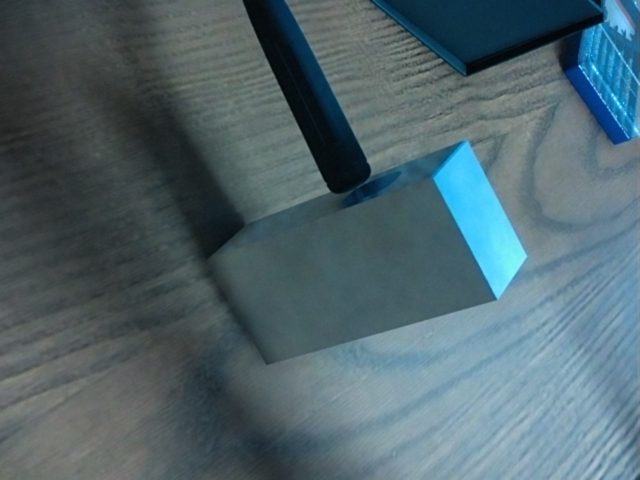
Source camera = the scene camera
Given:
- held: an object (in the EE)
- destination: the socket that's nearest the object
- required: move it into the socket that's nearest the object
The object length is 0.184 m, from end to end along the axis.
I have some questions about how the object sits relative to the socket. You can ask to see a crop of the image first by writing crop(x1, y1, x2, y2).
crop(250, 60, 480, 290)
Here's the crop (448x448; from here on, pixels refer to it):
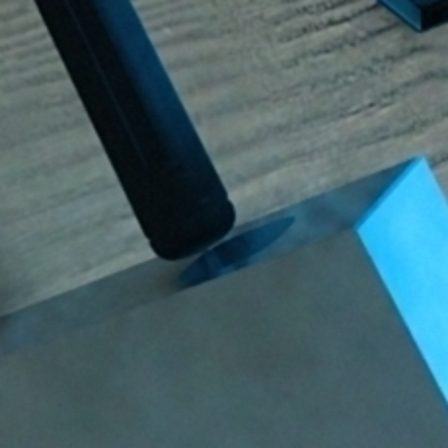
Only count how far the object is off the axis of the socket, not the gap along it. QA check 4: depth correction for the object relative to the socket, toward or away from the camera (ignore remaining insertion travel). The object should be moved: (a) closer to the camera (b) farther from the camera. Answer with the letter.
a
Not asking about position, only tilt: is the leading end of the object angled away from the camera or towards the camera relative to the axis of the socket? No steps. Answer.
towards
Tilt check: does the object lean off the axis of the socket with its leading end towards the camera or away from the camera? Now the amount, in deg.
towards, 21 deg
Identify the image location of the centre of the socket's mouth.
[236, 249]
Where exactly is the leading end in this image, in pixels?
[202, 249]
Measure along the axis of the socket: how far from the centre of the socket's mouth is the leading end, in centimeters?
0.2 cm
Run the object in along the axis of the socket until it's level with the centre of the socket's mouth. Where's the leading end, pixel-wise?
[208, 259]
